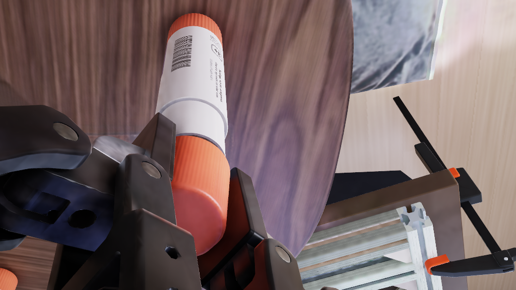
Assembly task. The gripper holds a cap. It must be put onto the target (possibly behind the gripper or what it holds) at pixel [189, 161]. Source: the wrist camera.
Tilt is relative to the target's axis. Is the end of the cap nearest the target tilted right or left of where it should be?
right
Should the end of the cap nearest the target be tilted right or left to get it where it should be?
left
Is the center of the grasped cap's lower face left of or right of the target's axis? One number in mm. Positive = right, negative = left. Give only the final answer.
-0.4
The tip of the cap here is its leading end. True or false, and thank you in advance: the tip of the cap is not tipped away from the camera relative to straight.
False
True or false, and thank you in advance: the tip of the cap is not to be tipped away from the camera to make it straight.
True
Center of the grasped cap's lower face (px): [187, 171]
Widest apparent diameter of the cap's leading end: 85 px
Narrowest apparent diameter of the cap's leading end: 69 px
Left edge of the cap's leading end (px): [145, 168]
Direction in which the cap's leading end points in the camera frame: [-0.02, -0.51, 0.86]
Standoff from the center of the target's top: 5.6 mm
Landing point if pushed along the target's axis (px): [188, 160]
